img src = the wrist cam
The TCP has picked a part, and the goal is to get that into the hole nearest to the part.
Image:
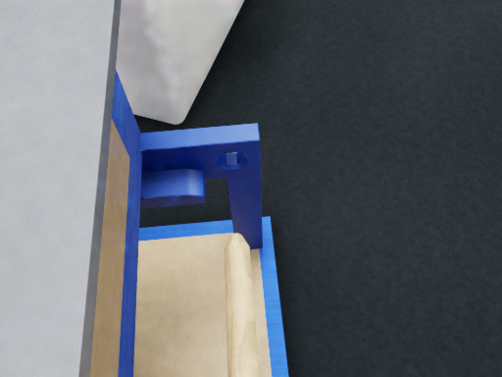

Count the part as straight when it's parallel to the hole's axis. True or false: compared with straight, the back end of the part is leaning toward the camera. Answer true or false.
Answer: true

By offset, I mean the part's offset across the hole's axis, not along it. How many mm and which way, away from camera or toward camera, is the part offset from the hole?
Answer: 6 mm toward the camera.
